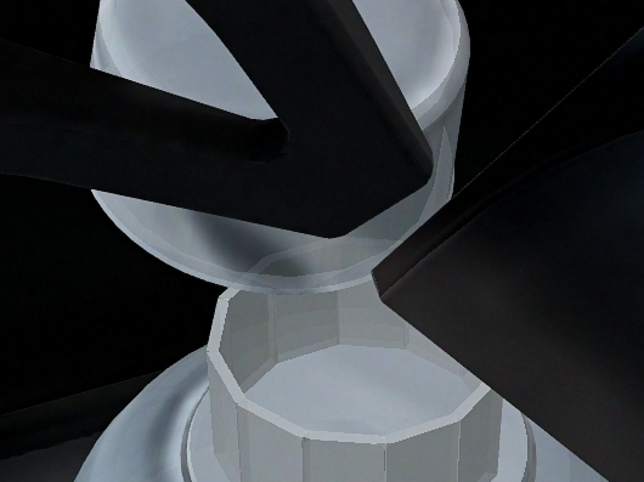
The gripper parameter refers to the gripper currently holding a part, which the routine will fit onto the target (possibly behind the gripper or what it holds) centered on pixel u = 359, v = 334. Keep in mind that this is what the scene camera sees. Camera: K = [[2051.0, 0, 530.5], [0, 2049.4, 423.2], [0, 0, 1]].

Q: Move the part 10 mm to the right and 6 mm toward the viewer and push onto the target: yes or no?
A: No. Swing the part's rear end 8° to the left and 8° away from the viewer, pivoting on its lower end. Then make that move, and guide it straight on.
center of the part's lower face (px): (270, 147)
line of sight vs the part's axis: 44°
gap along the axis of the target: 24 mm
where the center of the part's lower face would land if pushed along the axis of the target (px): (276, 301)
